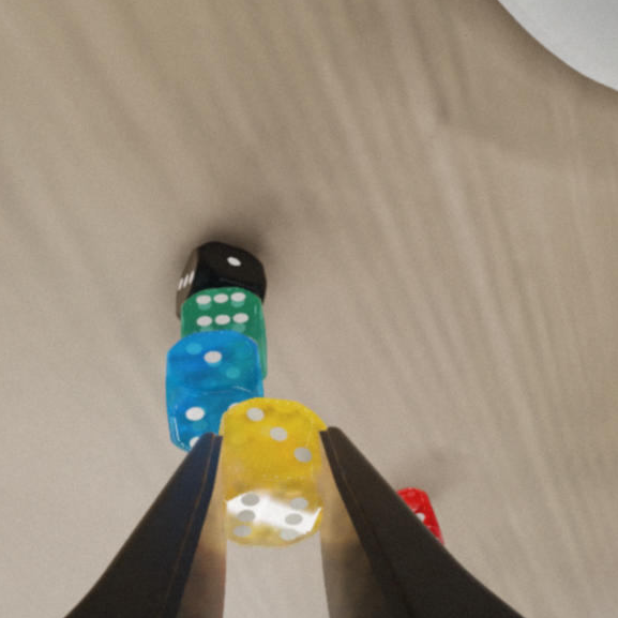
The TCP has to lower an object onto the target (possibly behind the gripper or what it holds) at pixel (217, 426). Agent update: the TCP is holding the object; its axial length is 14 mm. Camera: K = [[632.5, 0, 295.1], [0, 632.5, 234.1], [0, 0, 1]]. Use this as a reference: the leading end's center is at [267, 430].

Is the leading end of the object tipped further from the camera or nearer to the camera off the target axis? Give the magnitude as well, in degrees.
Further, 1°
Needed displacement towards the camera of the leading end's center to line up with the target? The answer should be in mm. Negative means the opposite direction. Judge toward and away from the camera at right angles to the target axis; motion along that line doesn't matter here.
0
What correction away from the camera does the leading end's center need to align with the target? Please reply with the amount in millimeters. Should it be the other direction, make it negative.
0
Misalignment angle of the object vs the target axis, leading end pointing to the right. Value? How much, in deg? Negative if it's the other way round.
5
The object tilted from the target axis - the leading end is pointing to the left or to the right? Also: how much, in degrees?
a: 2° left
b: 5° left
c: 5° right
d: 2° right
c
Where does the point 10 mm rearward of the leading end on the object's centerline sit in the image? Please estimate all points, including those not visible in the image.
[269, 490]
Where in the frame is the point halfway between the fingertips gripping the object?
[265, 450]
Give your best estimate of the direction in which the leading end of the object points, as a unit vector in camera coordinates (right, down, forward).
[-0.06, -0.50, 0.86]
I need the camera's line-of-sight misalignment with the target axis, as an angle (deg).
47°
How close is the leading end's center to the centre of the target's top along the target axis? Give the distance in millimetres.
2 mm
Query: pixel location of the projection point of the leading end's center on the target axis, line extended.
[218, 438]
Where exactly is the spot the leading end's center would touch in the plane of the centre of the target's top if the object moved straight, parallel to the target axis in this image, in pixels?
[265, 419]
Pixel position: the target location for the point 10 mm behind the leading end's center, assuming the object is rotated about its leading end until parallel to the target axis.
[276, 490]
